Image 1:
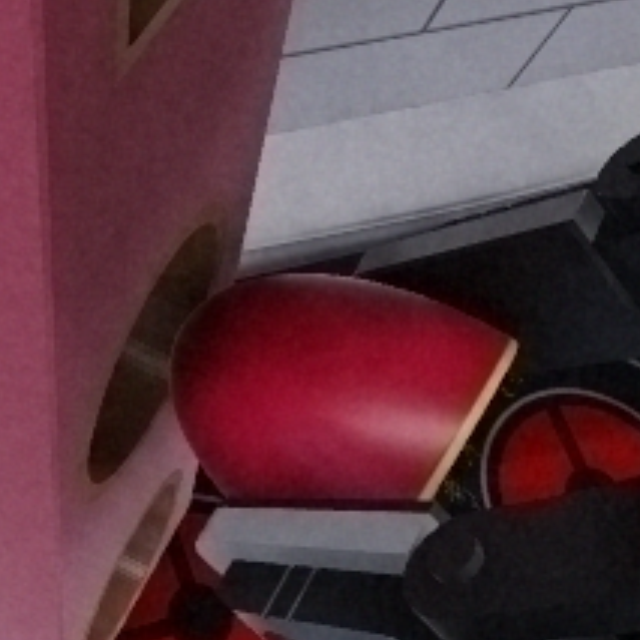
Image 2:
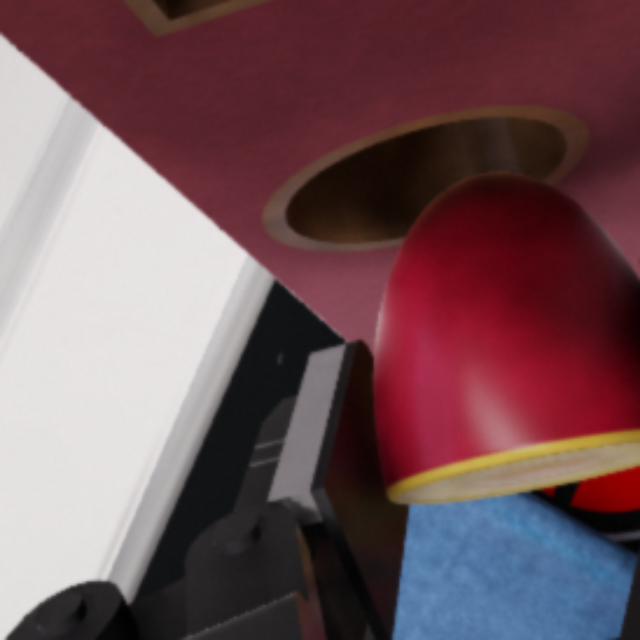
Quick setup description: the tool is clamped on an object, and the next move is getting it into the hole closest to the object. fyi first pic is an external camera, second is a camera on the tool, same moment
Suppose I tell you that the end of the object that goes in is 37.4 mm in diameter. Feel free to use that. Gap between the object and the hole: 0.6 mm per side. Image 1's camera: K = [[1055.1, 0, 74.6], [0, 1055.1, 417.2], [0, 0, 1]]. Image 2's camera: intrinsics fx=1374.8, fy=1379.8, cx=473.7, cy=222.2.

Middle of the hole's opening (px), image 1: (155, 356)
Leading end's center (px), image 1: (181, 329)
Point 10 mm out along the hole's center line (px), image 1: (222, 386)
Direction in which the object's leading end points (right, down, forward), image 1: [-0.82, -0.50, 0.28]
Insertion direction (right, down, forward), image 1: [-0.87, -0.42, 0.25]
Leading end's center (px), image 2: (483, 177)
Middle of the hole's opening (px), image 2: (428, 184)
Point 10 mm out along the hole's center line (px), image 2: (447, 254)
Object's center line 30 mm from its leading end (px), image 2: (526, 397)
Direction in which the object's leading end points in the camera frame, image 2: [-0.18, -0.94, 0.29]
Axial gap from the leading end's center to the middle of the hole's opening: 1 mm
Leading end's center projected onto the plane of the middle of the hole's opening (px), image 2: (482, 173)
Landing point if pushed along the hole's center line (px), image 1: (177, 328)

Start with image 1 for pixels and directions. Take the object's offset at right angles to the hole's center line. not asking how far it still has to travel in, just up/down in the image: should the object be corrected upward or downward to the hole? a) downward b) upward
a

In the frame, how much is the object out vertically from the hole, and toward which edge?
5 mm, toward the top edge

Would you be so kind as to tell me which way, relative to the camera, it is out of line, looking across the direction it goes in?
Away from the camera

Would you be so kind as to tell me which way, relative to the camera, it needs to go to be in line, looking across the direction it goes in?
Toward the camera

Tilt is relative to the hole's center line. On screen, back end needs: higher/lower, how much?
Higher, 5°

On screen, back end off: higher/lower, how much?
Lower, 5°

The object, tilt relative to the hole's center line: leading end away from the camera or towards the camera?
Away
